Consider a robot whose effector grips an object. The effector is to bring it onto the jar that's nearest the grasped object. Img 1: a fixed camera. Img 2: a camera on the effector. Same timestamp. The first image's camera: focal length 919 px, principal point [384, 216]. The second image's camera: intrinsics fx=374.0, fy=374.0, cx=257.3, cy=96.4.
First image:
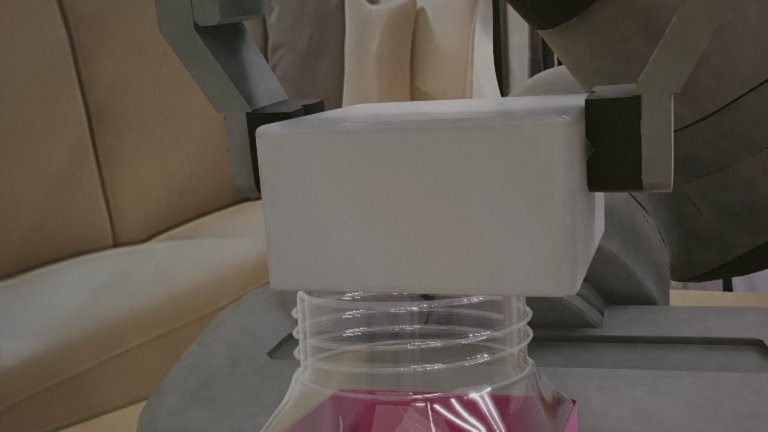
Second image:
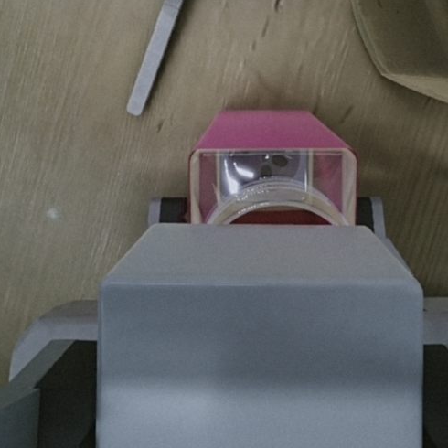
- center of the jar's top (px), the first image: [410, 283]
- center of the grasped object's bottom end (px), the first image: [451, 257]
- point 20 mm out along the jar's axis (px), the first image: [405, 177]
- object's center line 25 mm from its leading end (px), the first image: [445, 132]
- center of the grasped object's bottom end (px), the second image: [258, 336]
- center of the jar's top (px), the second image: [279, 283]
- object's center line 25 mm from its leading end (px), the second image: [259, 423]
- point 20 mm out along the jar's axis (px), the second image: [287, 342]
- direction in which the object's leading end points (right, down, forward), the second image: [0.00, 0.01, 1.00]
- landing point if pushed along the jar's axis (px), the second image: [258, 326]
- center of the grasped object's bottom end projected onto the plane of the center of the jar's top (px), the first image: [452, 274]
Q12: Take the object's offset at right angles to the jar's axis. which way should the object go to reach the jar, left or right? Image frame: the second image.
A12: right
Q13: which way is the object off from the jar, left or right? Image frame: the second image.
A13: left
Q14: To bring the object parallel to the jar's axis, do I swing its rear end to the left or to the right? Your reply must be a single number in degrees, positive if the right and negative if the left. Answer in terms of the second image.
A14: 1
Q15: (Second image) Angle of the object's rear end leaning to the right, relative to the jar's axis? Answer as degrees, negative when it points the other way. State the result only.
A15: -1
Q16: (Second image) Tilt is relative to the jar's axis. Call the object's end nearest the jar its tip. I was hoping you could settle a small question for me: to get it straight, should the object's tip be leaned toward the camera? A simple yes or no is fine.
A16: Yes
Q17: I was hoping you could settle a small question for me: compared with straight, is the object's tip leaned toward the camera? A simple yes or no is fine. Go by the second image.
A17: No
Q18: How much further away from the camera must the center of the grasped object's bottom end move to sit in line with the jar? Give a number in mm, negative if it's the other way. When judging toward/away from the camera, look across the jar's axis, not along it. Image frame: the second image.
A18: -11
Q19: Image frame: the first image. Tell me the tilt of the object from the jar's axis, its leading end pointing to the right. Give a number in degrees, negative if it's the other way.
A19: 1
